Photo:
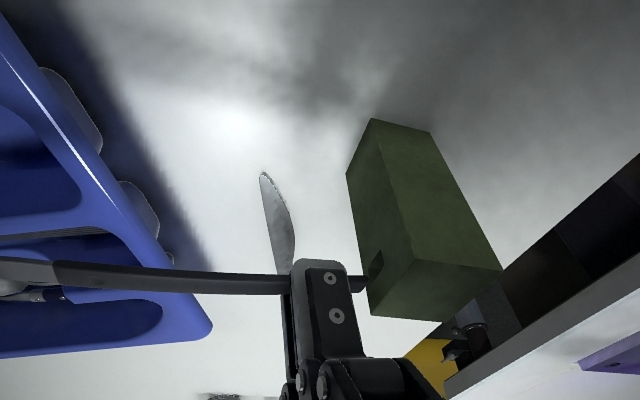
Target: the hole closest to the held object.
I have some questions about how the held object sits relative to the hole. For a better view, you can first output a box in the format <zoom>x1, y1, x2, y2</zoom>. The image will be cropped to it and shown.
<zoom>320, 220, 450, 350</zoom>
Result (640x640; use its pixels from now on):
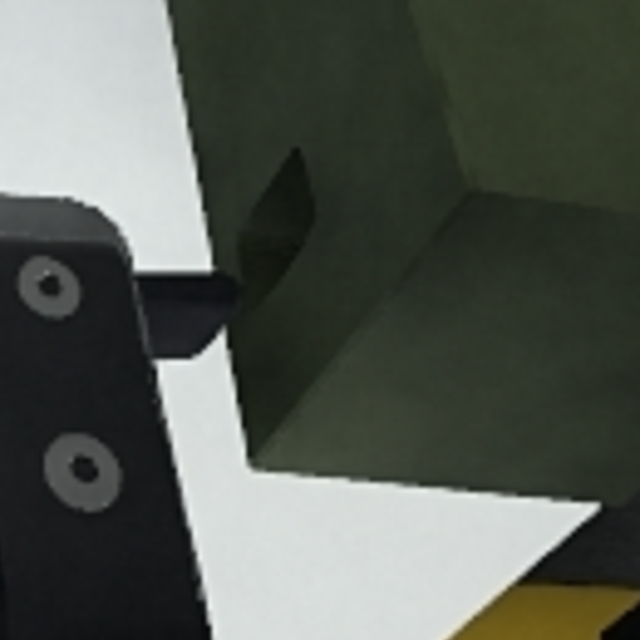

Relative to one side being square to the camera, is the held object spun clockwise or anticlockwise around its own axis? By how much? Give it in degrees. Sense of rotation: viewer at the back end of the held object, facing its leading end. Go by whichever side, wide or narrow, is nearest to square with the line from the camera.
31.6° anticlockwise

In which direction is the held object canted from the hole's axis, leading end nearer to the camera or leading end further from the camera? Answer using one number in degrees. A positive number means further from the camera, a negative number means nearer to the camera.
3.8

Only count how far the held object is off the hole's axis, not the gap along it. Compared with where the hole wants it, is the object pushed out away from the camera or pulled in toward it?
Pushed out

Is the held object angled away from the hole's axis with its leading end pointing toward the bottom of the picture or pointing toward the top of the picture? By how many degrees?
3.5° up

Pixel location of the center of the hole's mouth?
(274, 231)

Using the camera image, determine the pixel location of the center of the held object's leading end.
(223, 318)

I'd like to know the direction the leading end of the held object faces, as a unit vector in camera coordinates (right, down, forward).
[0.94, 0.12, 0.32]

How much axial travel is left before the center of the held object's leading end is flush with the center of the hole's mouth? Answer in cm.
0.2 cm

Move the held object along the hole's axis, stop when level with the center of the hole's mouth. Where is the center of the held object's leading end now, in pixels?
(248, 321)

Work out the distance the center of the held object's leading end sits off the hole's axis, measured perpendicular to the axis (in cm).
0.9
